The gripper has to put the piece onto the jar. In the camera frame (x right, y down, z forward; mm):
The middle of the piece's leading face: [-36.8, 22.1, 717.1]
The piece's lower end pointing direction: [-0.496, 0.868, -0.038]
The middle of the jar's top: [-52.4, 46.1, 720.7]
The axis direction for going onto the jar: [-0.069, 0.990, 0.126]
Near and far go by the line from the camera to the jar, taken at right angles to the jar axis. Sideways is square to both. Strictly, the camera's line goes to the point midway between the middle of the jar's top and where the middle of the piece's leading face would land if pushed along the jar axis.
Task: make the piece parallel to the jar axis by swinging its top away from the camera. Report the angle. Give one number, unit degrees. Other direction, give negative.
-8

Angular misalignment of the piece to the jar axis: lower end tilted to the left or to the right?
Left

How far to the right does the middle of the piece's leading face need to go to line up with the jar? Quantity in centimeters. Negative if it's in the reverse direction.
-1.38

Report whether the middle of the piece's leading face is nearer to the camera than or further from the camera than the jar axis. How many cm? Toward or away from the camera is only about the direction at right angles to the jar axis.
0.13 cm nearer
